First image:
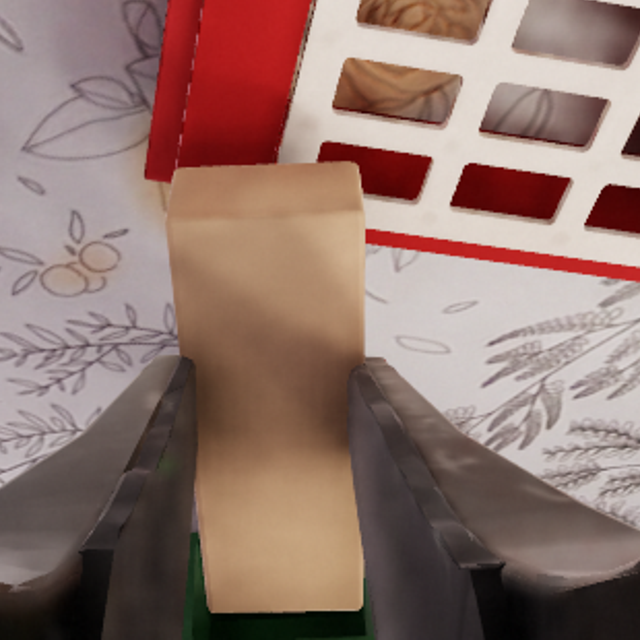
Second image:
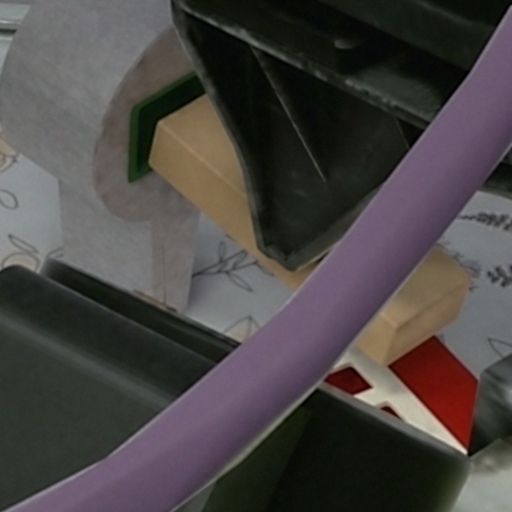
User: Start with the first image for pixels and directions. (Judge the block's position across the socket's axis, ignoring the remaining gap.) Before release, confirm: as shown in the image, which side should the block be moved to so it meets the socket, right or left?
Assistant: Left
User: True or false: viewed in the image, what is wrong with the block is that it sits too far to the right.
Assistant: True
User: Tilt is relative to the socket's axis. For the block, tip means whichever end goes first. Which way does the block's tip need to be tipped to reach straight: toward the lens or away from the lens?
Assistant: Away from the lens, by 9°.
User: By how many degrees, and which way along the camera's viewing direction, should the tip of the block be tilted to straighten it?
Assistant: 9° away from the camera
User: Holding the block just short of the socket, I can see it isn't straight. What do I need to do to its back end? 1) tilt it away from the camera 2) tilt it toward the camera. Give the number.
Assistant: 2
